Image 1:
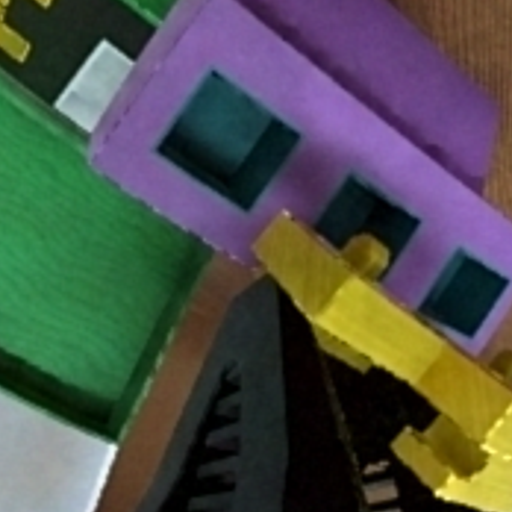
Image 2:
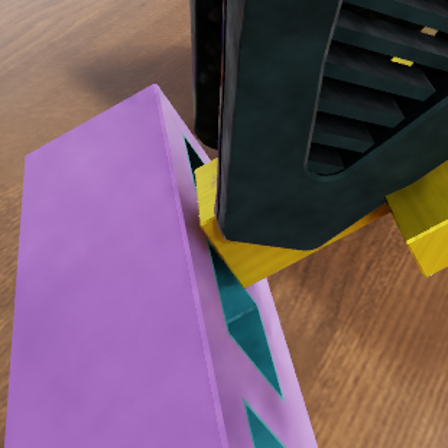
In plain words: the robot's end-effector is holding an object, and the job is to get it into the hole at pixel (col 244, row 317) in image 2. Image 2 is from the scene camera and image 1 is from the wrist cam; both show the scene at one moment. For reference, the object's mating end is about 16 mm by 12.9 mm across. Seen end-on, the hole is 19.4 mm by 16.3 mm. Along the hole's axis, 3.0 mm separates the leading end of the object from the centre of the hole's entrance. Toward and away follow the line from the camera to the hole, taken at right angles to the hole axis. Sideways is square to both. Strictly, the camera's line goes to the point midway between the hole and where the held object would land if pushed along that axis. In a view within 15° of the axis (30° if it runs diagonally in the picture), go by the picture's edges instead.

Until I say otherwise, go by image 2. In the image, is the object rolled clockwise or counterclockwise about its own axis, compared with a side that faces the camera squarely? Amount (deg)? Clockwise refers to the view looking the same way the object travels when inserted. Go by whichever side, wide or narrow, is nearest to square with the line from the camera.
Counterclockwise, 31°
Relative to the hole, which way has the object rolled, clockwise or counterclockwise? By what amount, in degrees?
Clockwise, 7°
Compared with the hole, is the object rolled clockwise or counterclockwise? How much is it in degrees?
Clockwise, 7°
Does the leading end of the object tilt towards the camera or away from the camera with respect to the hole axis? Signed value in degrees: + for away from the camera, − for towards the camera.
+1
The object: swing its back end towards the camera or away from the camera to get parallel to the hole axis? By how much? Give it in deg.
Away, 1°
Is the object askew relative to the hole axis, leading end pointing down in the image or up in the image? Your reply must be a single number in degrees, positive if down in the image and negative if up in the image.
-1
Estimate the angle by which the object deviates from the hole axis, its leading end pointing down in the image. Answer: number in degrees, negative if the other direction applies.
-1
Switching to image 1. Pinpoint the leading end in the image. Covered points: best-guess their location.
(307, 271)
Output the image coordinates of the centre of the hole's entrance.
(364, 233)
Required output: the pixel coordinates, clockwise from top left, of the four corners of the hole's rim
(351, 172), (421, 221), (376, 288), (301, 245)
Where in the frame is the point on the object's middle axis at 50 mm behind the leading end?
(482, 435)
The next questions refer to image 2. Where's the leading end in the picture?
(217, 228)
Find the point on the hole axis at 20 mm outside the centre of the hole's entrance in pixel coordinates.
(362, 252)
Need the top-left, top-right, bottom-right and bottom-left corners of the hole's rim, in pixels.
(208, 241), (257, 306), (282, 398), (228, 332)
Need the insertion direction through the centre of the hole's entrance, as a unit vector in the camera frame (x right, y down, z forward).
[-0.87, 0.49, 0.02]
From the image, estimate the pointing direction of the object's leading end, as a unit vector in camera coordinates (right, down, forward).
[-0.88, 0.47, 0.04]
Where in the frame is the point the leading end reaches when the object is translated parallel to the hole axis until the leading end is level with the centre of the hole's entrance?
(199, 237)
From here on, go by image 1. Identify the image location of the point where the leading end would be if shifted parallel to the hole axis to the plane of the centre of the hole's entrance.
(301, 265)
